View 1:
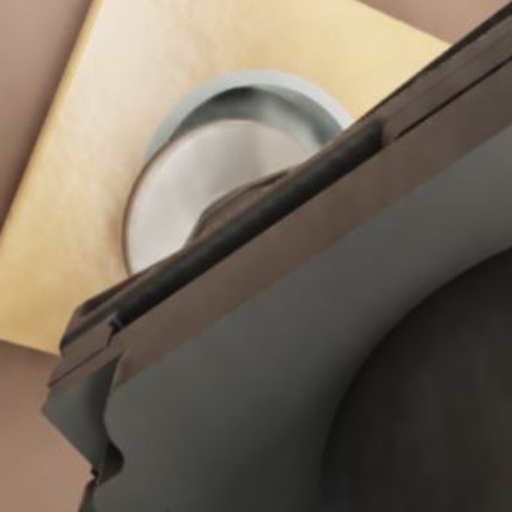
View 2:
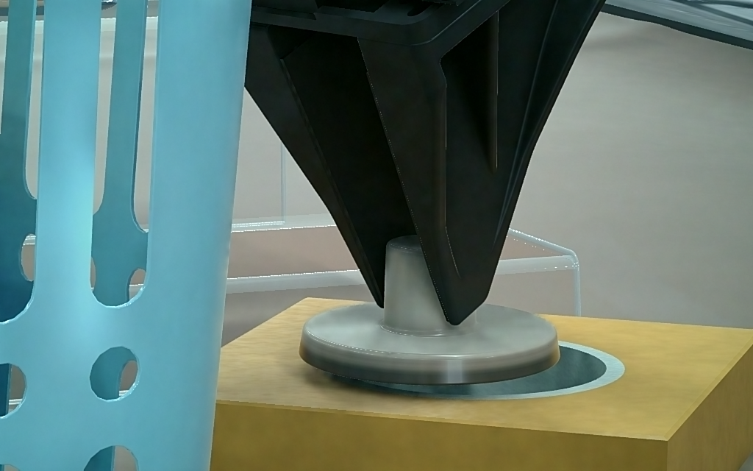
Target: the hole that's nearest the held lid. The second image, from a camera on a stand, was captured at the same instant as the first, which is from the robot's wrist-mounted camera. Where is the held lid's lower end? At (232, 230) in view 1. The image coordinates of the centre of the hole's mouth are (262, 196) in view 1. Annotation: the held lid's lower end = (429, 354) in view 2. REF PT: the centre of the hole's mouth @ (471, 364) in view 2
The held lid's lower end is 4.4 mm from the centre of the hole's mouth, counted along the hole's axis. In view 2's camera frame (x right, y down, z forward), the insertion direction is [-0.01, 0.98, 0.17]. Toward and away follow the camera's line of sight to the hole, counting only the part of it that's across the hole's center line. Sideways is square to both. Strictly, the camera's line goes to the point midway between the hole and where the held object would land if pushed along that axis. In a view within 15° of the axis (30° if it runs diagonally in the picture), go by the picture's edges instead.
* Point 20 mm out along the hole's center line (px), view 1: (292, 204)
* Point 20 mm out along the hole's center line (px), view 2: (472, 282)
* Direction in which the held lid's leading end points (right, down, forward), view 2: [-0.01, 0.98, 0.19]
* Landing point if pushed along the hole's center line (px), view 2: (428, 372)
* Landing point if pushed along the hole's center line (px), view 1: (227, 228)
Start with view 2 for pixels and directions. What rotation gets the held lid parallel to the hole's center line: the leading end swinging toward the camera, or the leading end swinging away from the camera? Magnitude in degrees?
1° toward
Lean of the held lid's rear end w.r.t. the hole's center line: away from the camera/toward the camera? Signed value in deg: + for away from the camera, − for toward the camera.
-1
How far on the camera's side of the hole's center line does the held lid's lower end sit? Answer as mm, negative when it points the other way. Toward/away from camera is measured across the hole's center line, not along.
10
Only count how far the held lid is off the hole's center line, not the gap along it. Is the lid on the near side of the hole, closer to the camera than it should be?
Yes
